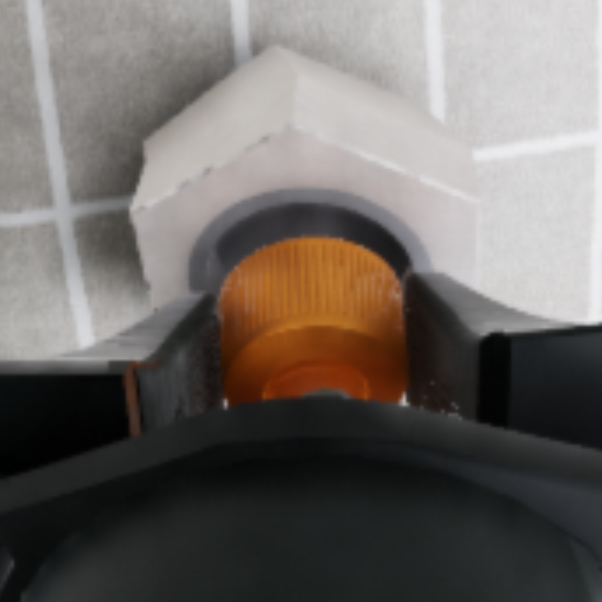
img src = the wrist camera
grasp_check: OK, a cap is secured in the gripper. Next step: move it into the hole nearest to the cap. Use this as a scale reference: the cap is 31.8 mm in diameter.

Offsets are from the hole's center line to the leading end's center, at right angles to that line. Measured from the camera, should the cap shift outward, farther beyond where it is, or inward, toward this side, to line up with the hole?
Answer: Outward
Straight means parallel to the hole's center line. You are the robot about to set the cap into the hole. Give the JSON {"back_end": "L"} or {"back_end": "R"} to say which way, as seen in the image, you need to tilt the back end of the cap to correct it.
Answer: {"back_end": "L"}
